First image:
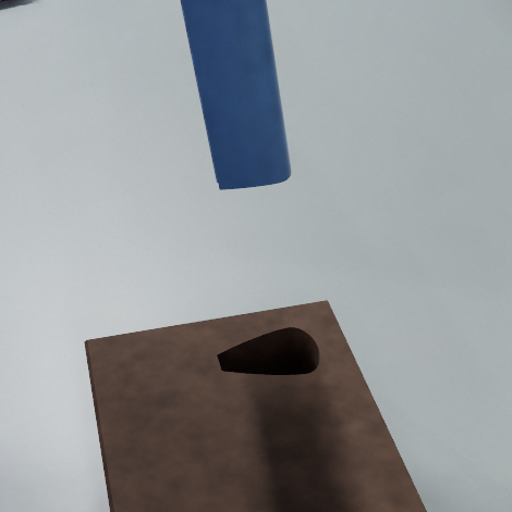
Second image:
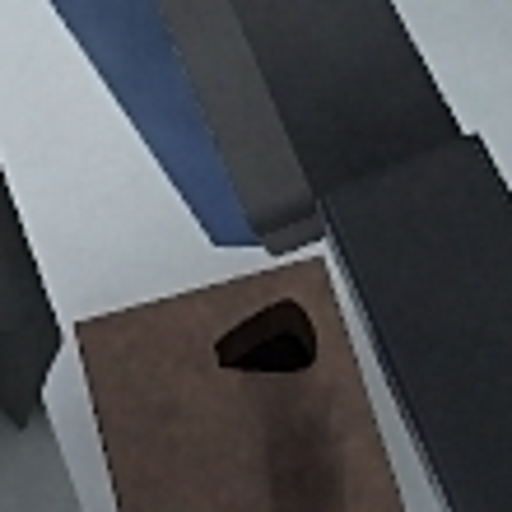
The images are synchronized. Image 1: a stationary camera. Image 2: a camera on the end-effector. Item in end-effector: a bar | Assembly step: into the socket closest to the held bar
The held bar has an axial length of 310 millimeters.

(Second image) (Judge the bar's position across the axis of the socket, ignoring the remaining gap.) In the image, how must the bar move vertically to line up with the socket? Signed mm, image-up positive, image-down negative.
-13 mm
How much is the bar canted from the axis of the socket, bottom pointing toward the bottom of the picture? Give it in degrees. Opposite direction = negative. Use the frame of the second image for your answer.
-1.3
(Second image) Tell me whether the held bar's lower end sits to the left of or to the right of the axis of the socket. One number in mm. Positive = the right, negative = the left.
-2
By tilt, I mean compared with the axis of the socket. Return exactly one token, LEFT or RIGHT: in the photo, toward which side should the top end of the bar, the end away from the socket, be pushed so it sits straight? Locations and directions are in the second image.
RIGHT
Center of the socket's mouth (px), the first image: (268, 354)
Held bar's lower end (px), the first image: (254, 176)
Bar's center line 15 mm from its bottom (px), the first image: (241, 101)
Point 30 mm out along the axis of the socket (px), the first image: (264, 217)
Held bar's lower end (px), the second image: (249, 227)
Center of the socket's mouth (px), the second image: (265, 342)
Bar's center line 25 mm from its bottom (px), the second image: (227, 188)
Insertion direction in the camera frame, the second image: [0.12, 0.42, 0.90]
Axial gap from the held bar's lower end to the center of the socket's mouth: 30 mm
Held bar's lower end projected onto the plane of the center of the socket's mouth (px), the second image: (252, 270)
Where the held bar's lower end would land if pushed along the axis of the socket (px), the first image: (259, 309)
